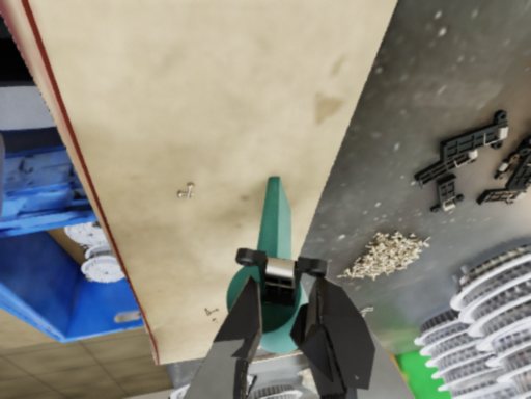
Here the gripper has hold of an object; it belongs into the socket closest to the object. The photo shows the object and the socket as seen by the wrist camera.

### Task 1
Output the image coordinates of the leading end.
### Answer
(279, 297)

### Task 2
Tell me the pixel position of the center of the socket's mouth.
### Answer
(262, 292)

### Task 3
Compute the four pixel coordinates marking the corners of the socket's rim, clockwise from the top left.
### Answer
(245, 281), (283, 280), (281, 305), (242, 305)

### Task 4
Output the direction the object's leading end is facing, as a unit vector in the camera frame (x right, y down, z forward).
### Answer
[0.03, 0.50, 0.87]

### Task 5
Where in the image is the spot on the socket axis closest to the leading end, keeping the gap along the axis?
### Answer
(258, 286)

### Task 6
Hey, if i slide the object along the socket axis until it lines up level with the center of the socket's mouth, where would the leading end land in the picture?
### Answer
(282, 303)

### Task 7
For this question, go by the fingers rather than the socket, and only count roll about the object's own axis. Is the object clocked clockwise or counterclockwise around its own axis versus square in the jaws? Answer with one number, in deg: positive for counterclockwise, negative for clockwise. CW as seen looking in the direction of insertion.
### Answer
-8

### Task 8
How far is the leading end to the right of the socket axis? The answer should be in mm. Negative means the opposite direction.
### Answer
10.1

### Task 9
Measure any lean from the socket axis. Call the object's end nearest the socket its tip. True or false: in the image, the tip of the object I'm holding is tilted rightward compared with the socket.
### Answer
False

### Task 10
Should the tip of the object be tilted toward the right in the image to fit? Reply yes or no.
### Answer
yes

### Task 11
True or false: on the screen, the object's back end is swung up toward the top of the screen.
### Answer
False

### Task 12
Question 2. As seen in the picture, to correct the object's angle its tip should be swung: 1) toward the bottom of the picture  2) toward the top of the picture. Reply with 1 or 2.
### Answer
1

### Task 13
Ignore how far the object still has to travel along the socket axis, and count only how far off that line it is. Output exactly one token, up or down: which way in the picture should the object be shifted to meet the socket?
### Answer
up
